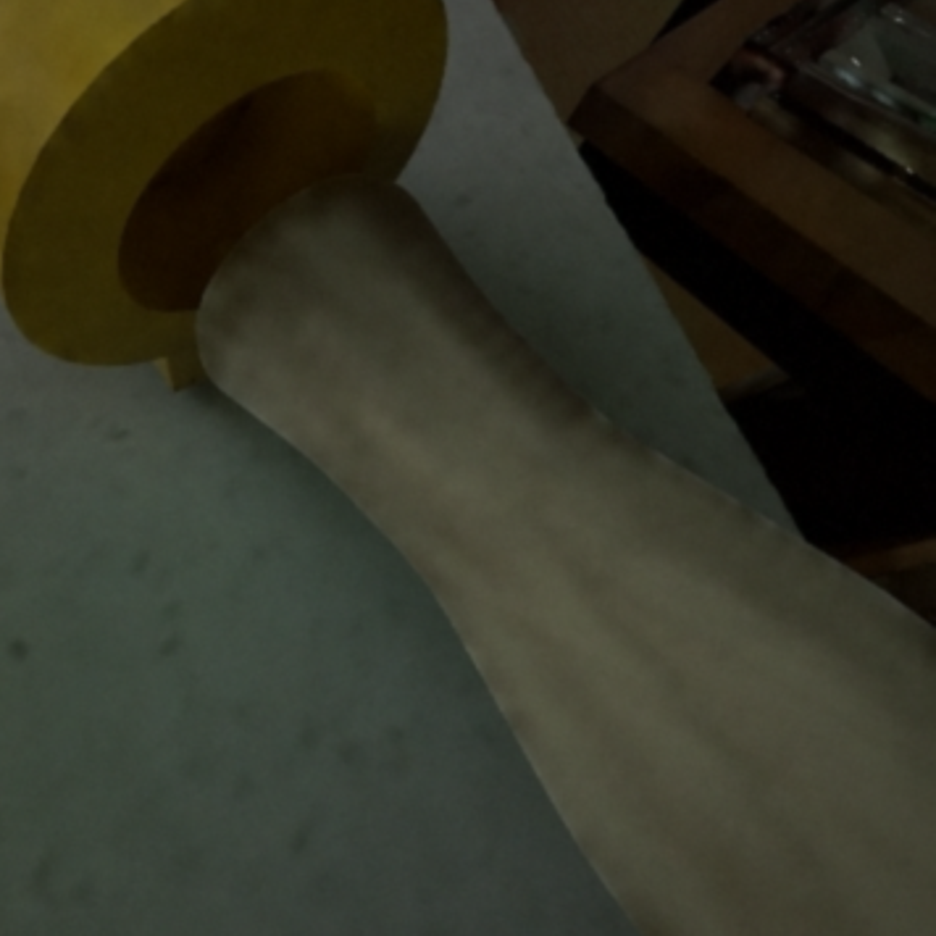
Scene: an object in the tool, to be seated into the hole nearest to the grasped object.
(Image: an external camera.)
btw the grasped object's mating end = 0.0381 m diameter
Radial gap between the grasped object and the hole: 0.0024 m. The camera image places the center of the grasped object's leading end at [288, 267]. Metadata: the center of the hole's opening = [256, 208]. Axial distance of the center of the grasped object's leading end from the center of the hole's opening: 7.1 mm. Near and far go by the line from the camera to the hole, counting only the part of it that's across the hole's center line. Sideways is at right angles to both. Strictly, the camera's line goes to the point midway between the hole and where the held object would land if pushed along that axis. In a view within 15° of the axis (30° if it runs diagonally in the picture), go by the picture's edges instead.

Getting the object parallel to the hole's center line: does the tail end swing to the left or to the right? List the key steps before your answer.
Leading end at [288, 267]
50 mm back along its center line: [571, 559]
If it were straight, that would be at [545, 572]
The difference has a component of 27.5 px to the right
At about 8.89 px/mm, that's 27.5 / 8.89 = 3.1 mm
Its tail end leans asin(3.1 / 50) = 4° that way, so its leading end points to the left
Answer: Left
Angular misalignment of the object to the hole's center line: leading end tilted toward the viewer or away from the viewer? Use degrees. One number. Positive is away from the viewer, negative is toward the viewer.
4
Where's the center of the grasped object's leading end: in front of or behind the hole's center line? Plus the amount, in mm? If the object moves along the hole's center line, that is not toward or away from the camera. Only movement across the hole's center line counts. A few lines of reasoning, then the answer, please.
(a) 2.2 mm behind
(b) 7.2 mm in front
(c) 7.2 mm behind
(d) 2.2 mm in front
Leading end at [288, 267], hole at [256, 208]
Gap along the axis ≈ 7.1 mm
Pushed straight in, it lands at [261, 234]
Its miss has a component of 23.1 px away from the viewer
Scale that way ≈ 3.21 px/mm
Offset = 23.1 / 3.21 = 7.2 mm
Answer: c
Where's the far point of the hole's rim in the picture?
[294, 255]
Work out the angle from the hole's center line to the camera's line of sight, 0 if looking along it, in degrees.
61°
